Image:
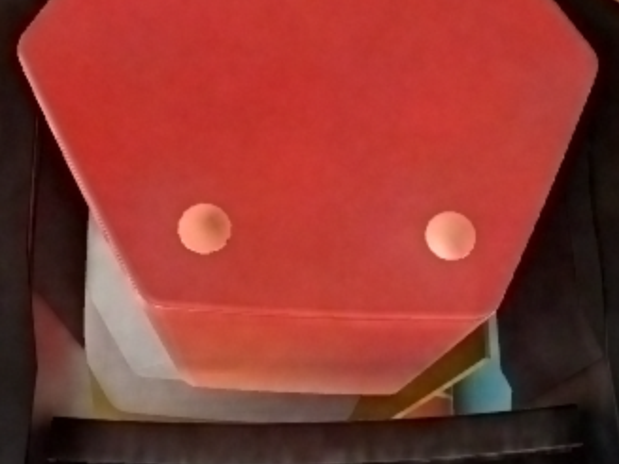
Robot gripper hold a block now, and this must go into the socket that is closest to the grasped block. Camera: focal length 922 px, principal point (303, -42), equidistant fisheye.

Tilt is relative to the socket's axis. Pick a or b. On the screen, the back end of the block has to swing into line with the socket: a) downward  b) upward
a

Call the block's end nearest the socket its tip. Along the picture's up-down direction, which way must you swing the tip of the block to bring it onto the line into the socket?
Upward

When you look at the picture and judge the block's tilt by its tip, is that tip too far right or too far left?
The tip is too far left.

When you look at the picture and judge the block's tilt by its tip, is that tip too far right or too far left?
The tip is too far left.

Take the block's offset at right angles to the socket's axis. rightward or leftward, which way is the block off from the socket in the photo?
rightward
